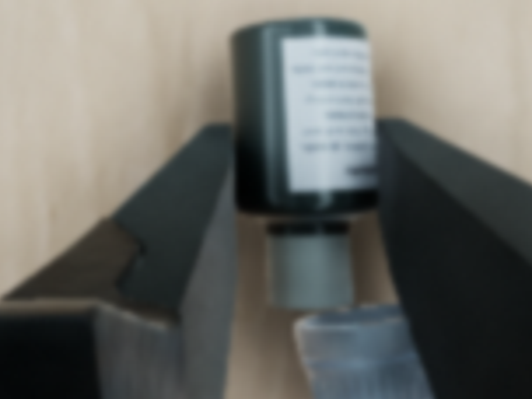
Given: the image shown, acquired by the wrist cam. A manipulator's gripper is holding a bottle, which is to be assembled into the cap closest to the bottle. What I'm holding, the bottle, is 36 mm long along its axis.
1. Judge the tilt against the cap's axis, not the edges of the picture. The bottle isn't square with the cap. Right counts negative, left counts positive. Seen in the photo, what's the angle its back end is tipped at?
-7°
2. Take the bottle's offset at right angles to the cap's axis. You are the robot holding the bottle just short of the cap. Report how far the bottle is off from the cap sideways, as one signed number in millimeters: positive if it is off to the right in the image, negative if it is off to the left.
-6.0 mm
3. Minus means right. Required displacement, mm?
-6.0 mm
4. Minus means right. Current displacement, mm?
6.0 mm
